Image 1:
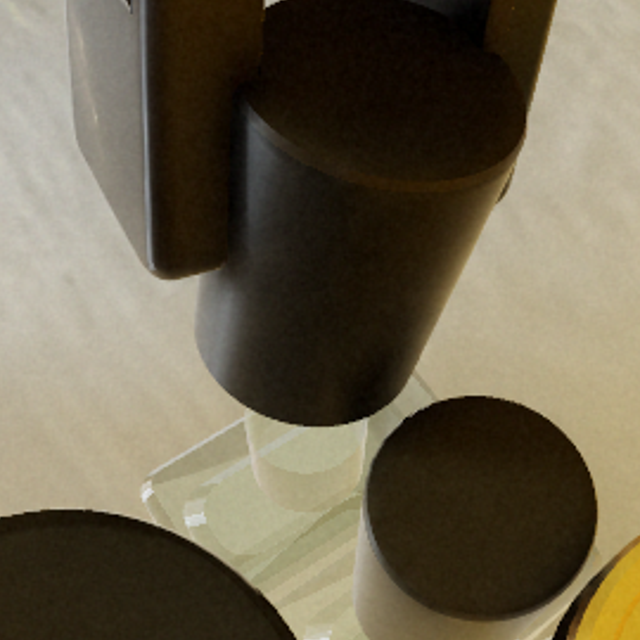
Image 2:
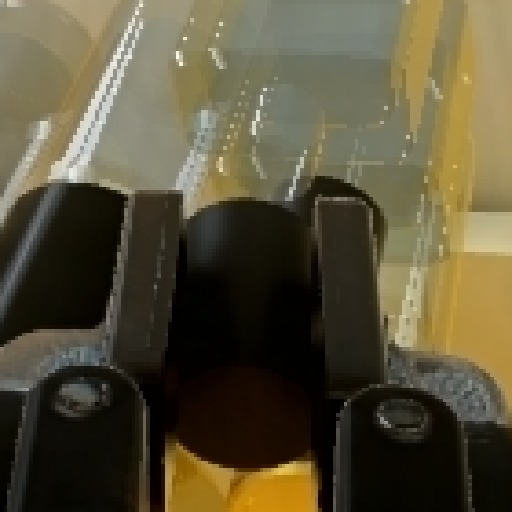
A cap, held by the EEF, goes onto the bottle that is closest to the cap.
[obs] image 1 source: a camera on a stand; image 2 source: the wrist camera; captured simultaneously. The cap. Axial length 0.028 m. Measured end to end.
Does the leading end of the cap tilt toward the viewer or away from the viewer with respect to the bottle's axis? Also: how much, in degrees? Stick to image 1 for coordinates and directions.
Toward, 4.0°
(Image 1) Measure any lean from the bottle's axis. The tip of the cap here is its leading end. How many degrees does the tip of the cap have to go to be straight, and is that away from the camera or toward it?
4.0°, away from the camera
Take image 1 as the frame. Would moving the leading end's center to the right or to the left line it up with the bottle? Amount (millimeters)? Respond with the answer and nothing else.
Left, 0.4 mm
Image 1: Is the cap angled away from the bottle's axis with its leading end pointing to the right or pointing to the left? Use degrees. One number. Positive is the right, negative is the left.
-10.6
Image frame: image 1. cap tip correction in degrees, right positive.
10.6
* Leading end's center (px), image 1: (307, 327)
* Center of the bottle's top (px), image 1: (306, 416)
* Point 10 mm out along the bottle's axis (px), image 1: (304, 368)
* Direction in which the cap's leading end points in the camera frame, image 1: [-0.18, 0.51, 0.84]
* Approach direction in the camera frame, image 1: [0.00, 0.45, 0.89]
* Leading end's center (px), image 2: (247, 251)
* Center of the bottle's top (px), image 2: (270, 167)
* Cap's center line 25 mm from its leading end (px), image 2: (243, 403)
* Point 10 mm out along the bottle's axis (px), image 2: (255, 214)
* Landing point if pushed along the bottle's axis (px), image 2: (272, 168)
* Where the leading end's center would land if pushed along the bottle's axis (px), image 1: (309, 415)
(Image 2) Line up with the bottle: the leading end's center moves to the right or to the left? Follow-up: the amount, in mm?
Left, 0.4 mm
